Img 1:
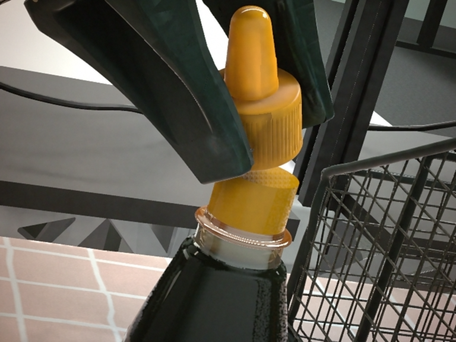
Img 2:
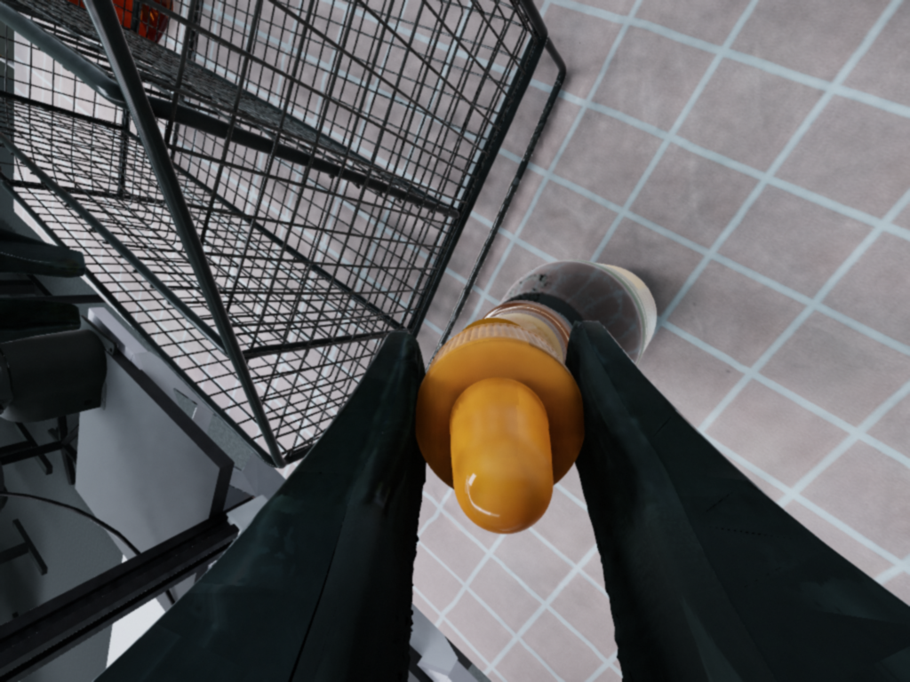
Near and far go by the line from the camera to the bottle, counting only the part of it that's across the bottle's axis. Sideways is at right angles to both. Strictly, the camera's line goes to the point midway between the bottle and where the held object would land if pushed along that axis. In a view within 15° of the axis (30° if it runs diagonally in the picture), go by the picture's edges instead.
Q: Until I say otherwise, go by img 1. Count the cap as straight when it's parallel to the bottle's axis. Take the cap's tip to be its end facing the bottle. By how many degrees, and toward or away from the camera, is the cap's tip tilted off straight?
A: 20 degrees, away from the camera.

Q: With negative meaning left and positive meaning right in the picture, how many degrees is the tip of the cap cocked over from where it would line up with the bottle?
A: 13°

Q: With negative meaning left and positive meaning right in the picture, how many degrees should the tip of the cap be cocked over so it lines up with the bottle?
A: -13°

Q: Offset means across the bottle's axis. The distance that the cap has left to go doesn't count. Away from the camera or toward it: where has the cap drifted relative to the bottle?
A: Toward it

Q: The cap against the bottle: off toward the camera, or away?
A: toward the camera

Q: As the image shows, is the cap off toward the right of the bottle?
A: No

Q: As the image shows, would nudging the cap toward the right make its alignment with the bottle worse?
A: No
